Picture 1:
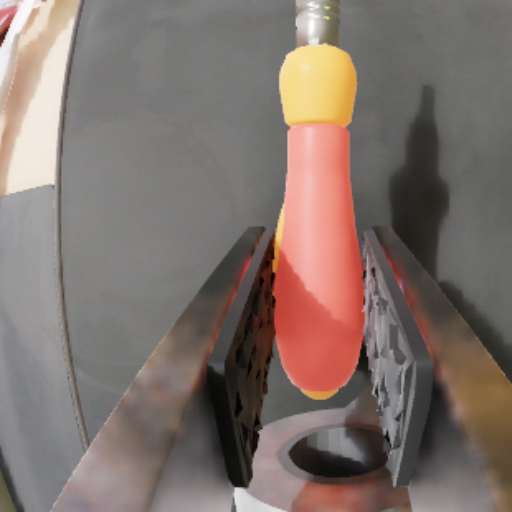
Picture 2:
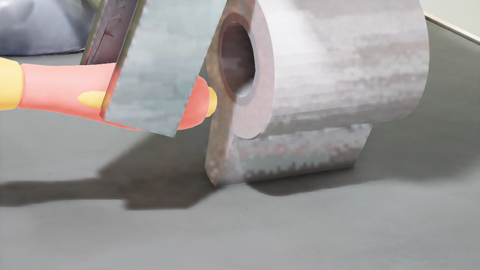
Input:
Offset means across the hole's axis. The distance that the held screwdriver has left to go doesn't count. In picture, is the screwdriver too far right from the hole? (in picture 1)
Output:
No

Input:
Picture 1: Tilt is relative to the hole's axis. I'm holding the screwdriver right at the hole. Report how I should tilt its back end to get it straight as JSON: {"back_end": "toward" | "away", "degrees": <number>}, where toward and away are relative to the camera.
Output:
{"back_end": "away", "degrees": 10}

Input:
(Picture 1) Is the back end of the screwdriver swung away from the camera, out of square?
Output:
No

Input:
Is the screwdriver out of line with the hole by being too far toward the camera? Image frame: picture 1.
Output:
No

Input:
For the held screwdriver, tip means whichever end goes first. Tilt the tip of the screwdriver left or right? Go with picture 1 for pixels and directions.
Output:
Right

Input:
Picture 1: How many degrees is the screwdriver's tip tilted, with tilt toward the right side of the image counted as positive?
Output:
-3°
